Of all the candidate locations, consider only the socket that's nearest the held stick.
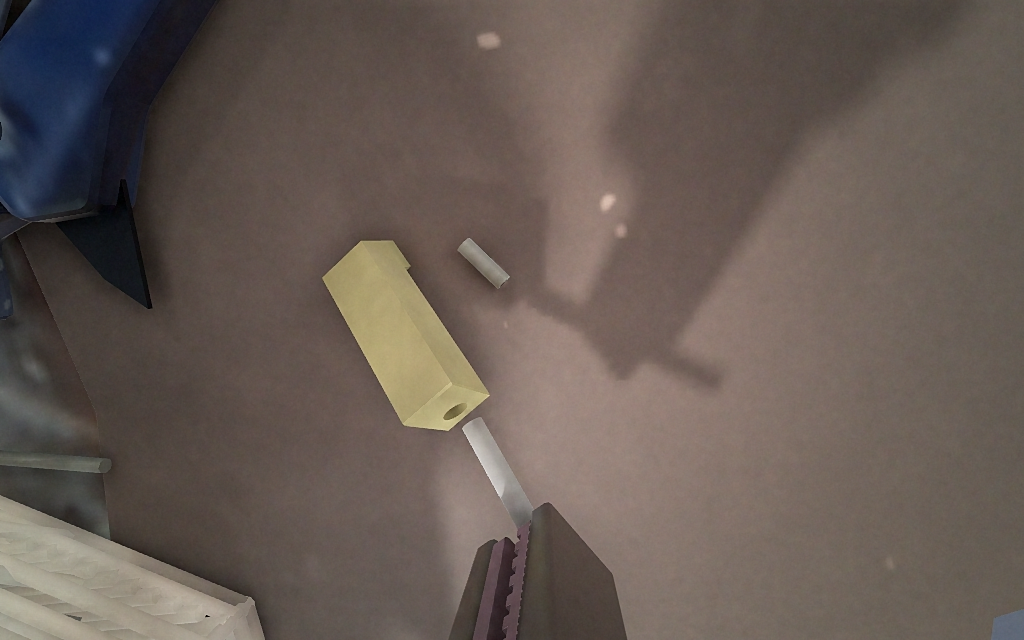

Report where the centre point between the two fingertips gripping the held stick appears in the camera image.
(544, 574)
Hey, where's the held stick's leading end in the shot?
(471, 423)
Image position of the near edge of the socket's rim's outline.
(452, 407)
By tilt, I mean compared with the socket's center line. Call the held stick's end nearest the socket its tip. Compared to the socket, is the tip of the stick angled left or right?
Right.
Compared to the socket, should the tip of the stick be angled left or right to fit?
Left.
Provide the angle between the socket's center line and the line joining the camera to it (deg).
68.9 deg
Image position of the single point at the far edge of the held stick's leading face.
(473, 425)
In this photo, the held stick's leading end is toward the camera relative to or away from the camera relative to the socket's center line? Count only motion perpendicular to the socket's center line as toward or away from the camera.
Away
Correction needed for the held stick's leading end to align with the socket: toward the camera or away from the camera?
Toward
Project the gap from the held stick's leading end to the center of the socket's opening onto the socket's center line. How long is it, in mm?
2.5 mm
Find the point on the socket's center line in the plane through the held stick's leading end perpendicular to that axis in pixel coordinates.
(461, 421)
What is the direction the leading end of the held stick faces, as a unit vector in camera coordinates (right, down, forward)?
[-0.51, -0.78, 0.36]
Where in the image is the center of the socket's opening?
(455, 411)
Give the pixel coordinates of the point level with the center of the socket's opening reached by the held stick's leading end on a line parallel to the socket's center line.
(466, 413)
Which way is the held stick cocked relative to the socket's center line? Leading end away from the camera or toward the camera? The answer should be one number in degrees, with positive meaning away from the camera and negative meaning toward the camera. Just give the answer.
-5.9
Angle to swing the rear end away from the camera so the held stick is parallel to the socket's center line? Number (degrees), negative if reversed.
-5.9
